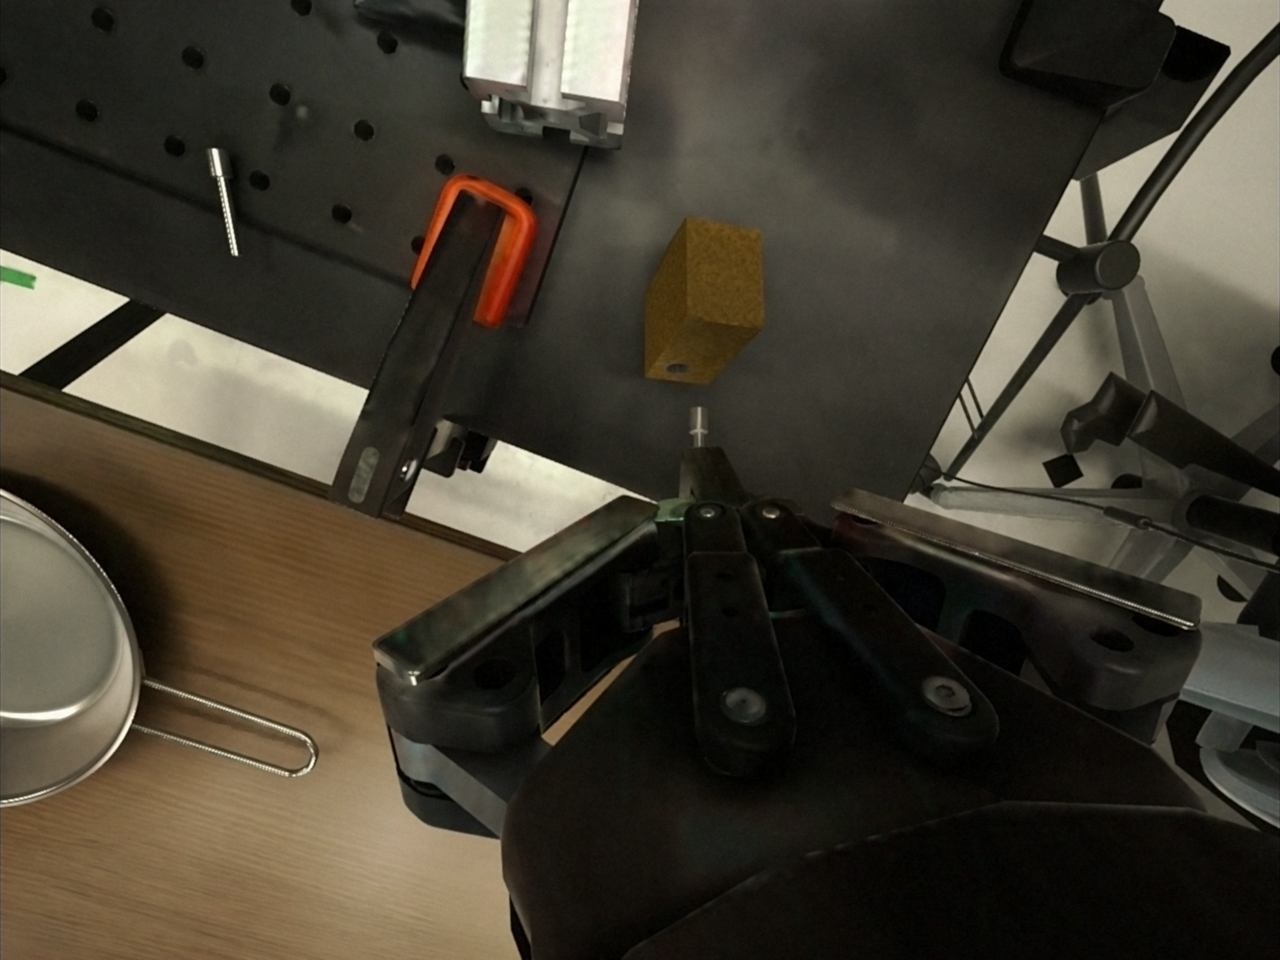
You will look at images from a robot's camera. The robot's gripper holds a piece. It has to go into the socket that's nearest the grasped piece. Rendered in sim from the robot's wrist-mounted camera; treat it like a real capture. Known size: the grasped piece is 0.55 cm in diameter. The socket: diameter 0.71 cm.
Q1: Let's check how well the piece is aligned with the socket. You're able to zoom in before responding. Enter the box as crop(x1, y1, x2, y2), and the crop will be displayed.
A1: crop(610, 330, 750, 470)
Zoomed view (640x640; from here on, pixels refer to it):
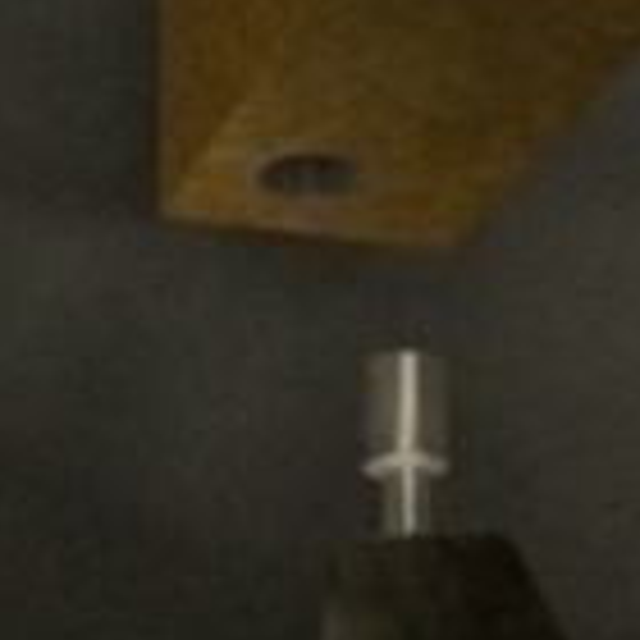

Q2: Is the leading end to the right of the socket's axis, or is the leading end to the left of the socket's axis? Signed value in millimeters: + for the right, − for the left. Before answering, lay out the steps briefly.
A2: Leading end at (403, 363), socket at (309, 176)
Gap along the axis ≈ 12.5 mm
Pushed straight in, it lands at (401, 187)
Its miss has a component of 91.1 px to the right
Scale that way ≈ 14.96 px/mm
Offset = 91.1 / 14.96 = 6.1 mm
So: 6.1

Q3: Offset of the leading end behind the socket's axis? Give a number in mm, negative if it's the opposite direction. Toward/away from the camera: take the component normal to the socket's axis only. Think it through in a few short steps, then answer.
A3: Leading end at (403, 363), socket at (309, 176)
Gap along the axis ≈ 12.5 mm
Pushed straight in, it lands at (401, 187)
Its miss has a component of 14.0 px away from the viewer
Scale that way ≈ 6.1 px/mm
Offset = 14.0 / 6.1 = 2.3 mm
So: 2.3
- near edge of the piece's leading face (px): (403, 348)
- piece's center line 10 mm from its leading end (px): (406, 507)
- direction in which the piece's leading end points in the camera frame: [0.00, -0.97, 0.22]
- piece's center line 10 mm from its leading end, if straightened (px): (405, 507)
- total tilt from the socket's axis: 1°
